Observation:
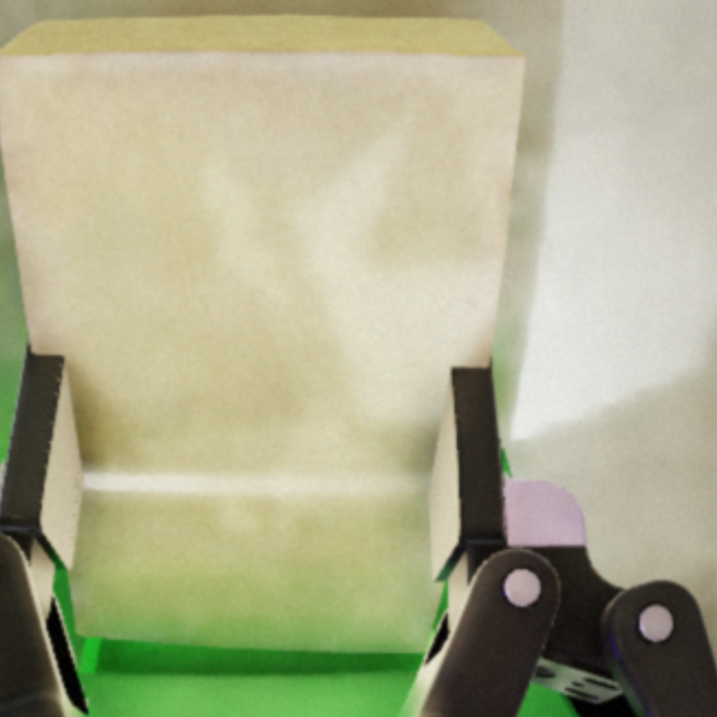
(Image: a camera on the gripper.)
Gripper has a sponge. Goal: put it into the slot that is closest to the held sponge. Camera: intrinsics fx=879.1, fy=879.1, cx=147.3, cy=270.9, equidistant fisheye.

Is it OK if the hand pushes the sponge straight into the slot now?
Not yet. Tilt the sponge's tail end 4° left and 3° towards the camera, pivoting on its leading end. Then guide it straight in.
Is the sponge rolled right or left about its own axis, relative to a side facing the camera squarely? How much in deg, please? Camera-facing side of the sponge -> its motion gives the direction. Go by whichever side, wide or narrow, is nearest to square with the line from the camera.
Left, 1°
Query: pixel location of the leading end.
(254, 606)
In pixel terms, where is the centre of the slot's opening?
(258, 622)
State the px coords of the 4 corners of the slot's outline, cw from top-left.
(99, 573), (424, 565), (438, 668), (78, 672)
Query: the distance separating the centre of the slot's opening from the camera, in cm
18.4 cm
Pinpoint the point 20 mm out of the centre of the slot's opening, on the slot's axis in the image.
(253, 558)
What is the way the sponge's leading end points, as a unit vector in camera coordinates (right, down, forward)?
[0.05, 0.89, 0.44]
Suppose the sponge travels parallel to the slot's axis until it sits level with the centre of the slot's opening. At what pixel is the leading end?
(255, 623)
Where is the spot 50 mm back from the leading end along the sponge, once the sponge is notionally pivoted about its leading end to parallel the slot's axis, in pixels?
(237, 414)
